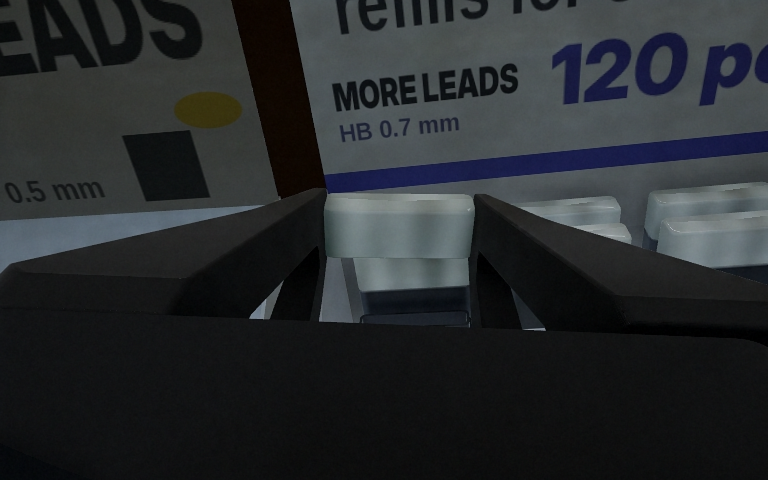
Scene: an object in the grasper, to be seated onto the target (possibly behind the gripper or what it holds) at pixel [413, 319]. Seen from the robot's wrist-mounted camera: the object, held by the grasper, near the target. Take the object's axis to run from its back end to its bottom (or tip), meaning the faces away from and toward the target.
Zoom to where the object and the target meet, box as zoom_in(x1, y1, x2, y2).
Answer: zoom_in(220, 130, 570, 480)
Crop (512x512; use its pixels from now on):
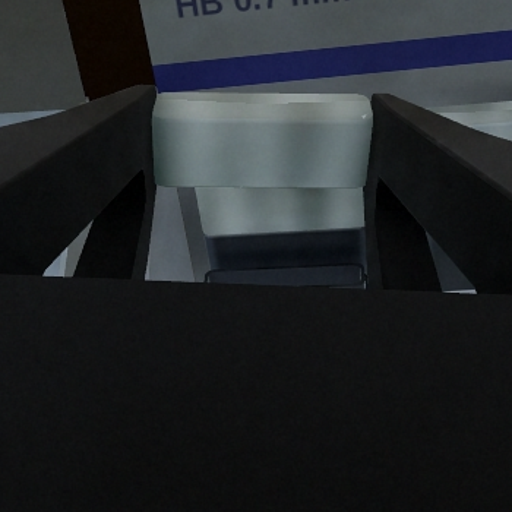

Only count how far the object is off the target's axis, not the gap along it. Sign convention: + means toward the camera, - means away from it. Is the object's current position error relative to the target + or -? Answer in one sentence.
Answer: The error is +.

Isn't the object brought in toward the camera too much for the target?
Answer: Yes

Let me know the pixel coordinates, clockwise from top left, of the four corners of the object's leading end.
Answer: (156, 158), (362, 159), (369, 189), (151, 188)

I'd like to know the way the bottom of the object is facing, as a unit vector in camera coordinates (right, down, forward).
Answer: [-0.01, 0.84, 0.54]

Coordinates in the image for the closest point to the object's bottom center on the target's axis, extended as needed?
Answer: (265, 120)

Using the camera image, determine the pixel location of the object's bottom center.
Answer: (259, 173)

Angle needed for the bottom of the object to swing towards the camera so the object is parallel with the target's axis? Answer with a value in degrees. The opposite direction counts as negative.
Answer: 0

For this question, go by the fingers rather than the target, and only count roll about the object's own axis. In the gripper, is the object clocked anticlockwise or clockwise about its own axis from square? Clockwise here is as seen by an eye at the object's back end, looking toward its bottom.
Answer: anticlockwise

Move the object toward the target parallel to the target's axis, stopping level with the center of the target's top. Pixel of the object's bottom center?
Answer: (280, 336)

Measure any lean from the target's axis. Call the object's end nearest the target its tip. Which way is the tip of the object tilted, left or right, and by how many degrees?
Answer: Left, 7 degrees

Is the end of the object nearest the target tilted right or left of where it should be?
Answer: left

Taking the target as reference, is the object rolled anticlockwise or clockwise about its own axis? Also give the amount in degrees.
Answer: anticlockwise, 4°

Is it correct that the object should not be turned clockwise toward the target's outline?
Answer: No

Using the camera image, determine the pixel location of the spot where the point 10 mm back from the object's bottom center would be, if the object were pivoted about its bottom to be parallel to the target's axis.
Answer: (252, 116)

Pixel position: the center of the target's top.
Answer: (283, 277)

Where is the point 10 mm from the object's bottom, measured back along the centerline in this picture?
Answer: (261, 116)

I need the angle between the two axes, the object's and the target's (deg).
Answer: 7°
